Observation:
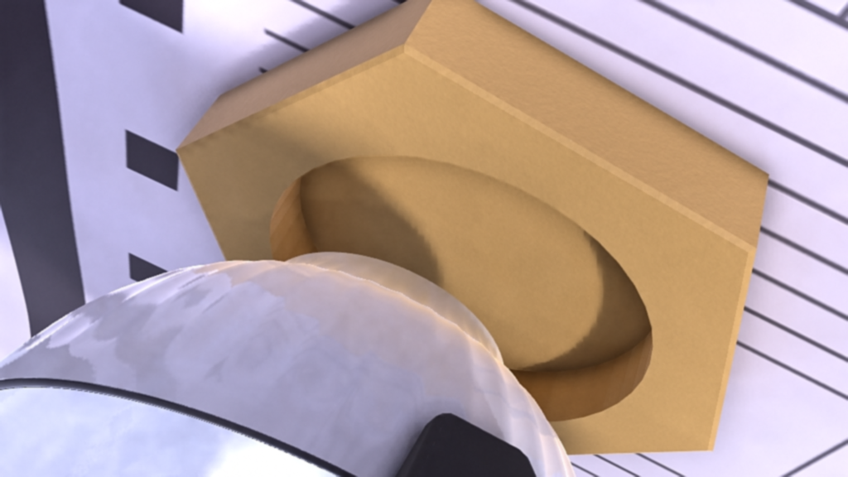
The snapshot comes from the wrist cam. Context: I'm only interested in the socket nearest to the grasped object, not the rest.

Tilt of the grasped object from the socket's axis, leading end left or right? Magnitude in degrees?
1 degree left
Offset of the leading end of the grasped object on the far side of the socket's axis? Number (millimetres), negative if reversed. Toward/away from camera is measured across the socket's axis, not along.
7.2
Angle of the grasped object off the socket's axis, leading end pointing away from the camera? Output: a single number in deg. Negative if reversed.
3
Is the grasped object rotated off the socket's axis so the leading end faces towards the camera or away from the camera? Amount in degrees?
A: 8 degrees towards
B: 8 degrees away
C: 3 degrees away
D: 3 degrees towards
C
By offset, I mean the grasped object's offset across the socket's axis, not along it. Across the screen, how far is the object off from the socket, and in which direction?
10.0 mm to the left
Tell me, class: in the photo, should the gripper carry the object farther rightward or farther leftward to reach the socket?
It should carry it farther rightward.
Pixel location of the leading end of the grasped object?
(379, 344)
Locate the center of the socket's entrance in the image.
(450, 306)
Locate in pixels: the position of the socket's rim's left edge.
(270, 222)
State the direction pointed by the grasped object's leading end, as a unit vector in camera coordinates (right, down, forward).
[0.33, -0.69, 0.65]
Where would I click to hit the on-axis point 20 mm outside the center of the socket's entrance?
(415, 384)
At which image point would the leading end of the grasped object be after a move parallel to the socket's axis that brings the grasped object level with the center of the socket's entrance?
(399, 303)
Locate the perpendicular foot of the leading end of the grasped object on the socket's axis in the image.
(431, 349)
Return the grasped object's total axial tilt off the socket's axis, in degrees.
3
